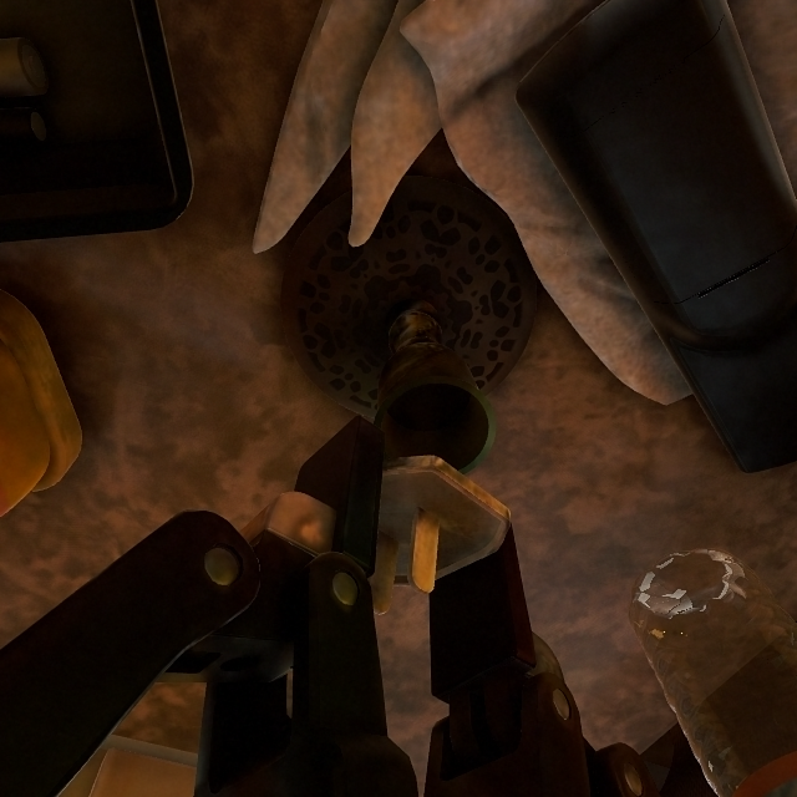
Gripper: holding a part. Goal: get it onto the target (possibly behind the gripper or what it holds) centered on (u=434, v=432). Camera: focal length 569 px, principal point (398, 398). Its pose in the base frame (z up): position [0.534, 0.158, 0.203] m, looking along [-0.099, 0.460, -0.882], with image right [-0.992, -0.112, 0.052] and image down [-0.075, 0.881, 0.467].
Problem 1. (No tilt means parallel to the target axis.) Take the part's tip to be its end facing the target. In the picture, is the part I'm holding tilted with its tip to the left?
No

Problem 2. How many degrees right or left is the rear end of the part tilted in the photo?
11° left.

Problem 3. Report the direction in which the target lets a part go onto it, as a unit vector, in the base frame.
[0.00, 0.00, -1.00]

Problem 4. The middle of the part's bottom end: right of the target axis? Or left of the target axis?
Left

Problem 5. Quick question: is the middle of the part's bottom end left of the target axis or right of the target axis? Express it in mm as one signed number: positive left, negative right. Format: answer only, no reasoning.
9.1

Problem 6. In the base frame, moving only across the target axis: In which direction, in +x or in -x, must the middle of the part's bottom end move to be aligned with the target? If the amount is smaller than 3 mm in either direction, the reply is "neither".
-x

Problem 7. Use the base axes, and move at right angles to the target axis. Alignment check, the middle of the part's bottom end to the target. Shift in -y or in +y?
-y

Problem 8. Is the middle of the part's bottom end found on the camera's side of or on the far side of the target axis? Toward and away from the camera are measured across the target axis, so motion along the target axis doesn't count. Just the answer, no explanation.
Far side

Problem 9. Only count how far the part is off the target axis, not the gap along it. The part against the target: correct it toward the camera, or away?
toward the camera

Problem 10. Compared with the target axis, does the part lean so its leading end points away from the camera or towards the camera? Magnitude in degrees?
Towards, 12°

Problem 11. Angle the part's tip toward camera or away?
away
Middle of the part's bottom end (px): (407, 520)
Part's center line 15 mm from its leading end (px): (399, 583)
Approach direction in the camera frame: [-0.05, -0.47, 0.88]
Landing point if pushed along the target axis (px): (402, 470)
